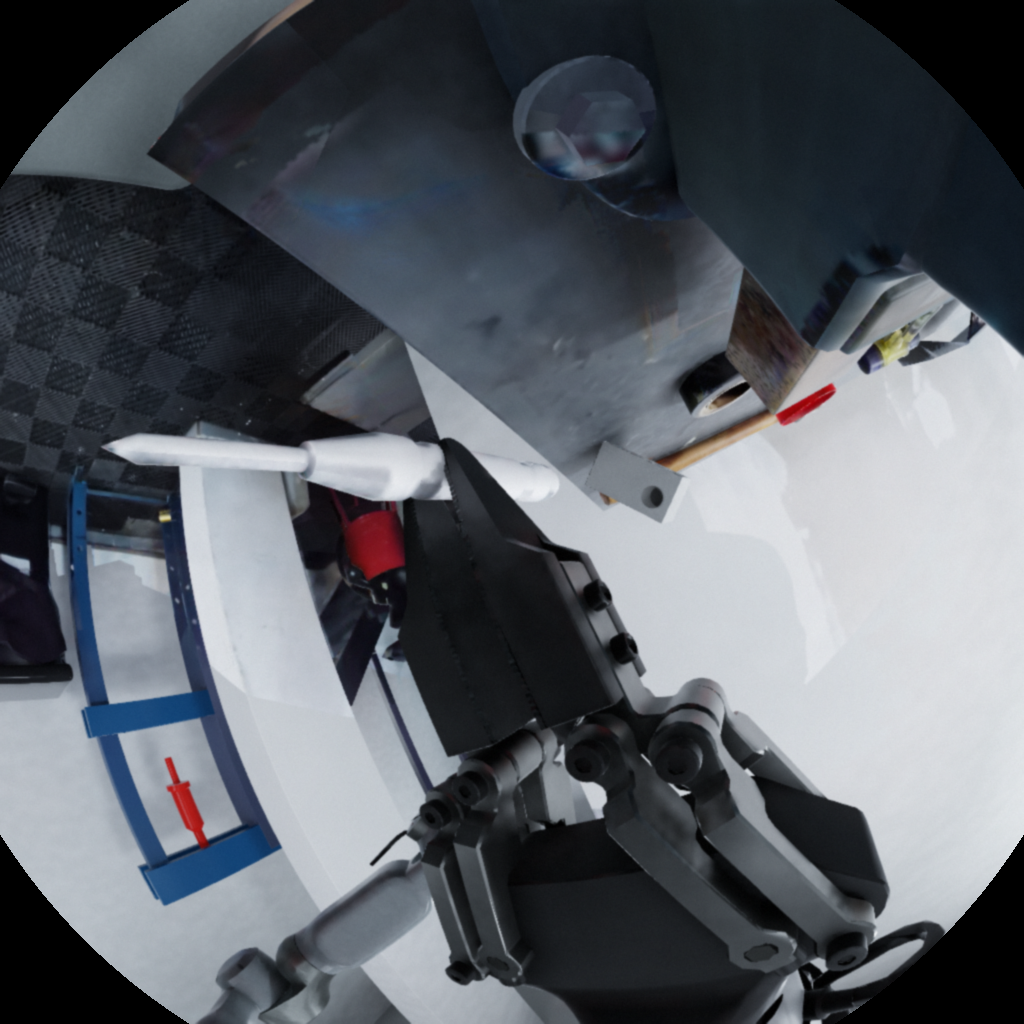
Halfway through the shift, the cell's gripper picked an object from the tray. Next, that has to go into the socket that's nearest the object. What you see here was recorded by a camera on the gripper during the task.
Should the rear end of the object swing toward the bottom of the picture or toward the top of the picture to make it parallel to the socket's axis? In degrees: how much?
Down, 1 deg
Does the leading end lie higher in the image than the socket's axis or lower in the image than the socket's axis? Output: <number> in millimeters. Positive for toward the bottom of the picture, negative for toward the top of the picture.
-5.0
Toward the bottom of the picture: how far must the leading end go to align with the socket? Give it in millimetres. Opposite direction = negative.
5.0
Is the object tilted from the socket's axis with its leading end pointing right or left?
Left
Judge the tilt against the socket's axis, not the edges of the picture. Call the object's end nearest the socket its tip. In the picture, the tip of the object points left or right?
left
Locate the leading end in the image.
(547, 484)
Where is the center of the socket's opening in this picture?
(652, 497)
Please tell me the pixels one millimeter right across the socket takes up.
1.4
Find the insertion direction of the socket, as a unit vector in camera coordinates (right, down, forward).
[0.55, -0.04, 0.84]
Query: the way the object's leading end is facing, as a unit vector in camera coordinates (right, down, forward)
[0.46, -0.02, 0.89]
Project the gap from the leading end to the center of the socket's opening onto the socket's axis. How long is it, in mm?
Hard to tell from nearly end-on: probably 142 to 171 mm. A side view would settle it.
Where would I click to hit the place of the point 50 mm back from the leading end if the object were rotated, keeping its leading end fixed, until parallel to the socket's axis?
(451, 479)
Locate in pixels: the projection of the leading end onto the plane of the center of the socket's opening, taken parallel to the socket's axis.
(651, 489)
